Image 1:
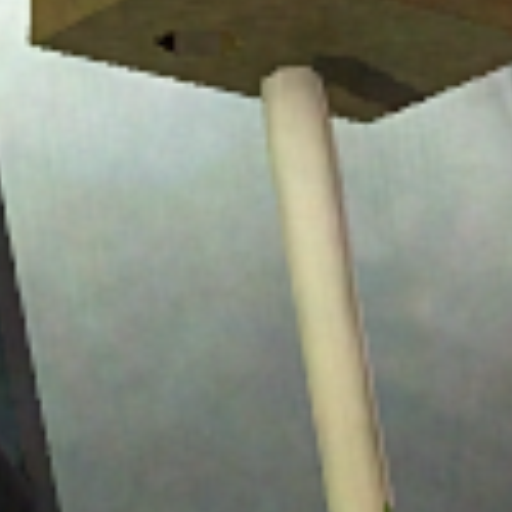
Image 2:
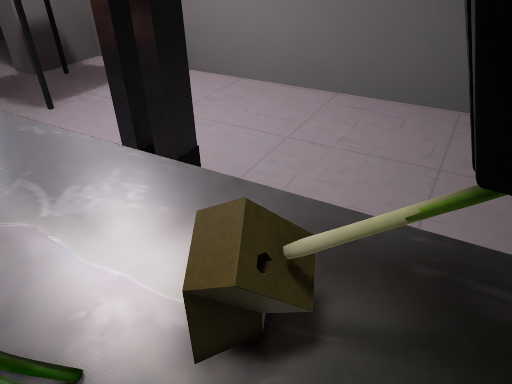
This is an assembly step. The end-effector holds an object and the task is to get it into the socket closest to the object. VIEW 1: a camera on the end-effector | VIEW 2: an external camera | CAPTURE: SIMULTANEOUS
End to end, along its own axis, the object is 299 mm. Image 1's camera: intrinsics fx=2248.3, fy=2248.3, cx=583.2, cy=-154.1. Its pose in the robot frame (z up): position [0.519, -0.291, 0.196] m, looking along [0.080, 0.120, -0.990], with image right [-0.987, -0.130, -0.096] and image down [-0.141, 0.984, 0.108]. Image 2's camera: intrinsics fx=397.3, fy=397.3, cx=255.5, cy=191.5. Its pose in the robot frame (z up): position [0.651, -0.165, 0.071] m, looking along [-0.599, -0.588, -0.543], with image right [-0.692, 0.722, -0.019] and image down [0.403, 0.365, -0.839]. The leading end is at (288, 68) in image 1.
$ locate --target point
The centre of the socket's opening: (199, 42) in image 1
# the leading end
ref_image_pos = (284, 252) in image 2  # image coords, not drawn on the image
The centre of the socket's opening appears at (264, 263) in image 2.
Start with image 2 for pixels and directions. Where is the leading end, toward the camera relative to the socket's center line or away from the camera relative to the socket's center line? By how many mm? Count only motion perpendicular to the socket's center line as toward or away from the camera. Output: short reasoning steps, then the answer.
Image 2: leading end at (284, 252), socket at (264, 263)
Image 1: leading end at (288, 68), socket at (199, 42)
Let g be the gap along the axis, d the offset away from image 2's camera, and s the offset downward in image 2
s ≈ -2.9 mm
In image 2 it looks 7.9 mm out along the axis: 0.76 g + 0.65 d + 0.01 s = 7.9
In image 1 it looks 9.2 mm across the axis (right is positive): 0.97 d - 0.25 s = 9.2
Solving: g = 3.0 mm, d = 8.7 mm
Answer: away, 8.7 mm
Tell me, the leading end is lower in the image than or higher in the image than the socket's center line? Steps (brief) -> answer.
Leading end at (284, 252), socket at (264, 263)
Gap along the axis ≈ 3.0 mm
Pushed straight in, it lands at (278, 253)
Its miss has a component of 8.1 px up in the image
Scale that way ≈ 2.76 px/mm
Offset = 8.1 / 2.76 = 2.9 mm
Answer: higher
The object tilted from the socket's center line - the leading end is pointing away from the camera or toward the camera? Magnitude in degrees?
toward, 7 degrees
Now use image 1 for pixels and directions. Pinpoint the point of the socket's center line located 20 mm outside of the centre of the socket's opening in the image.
(195, 231)
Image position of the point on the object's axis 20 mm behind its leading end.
(318, 249)
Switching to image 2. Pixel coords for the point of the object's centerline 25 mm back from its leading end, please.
(345, 234)
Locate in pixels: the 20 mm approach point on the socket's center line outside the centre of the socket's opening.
(310, 257)
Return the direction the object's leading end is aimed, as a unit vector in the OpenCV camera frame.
[-0.79, 0.33, 0.52]
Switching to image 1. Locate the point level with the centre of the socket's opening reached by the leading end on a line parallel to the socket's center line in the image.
(289, 40)
